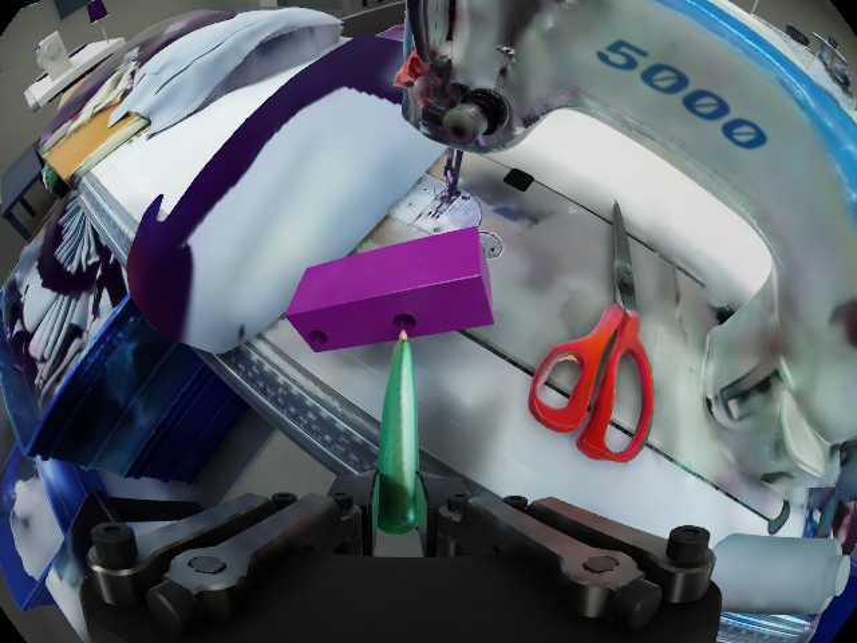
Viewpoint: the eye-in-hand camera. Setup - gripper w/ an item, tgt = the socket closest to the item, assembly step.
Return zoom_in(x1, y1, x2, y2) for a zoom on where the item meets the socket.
zoom_in(320, 260, 460, 400)
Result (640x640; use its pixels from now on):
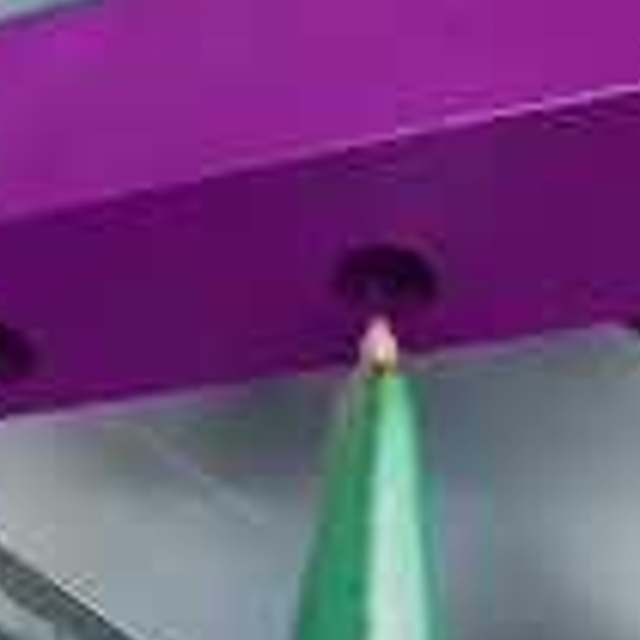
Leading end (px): (379, 319)
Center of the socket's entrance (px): (384, 282)
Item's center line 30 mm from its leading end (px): (368, 572)
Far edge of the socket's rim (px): (379, 317)
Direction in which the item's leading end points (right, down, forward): [0.00, -0.82, 0.57]
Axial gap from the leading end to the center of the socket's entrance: 2.1 mm
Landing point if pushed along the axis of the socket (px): (381, 305)
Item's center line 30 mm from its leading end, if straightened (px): (346, 552)

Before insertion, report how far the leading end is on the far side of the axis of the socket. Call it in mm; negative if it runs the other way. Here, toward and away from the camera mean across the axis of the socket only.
3.7

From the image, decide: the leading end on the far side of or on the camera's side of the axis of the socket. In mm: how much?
Far side, 3.7 mm

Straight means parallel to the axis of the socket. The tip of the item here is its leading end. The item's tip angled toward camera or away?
toward

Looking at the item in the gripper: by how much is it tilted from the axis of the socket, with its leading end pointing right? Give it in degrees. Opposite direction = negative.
-5

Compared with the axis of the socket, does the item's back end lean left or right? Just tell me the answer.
Right
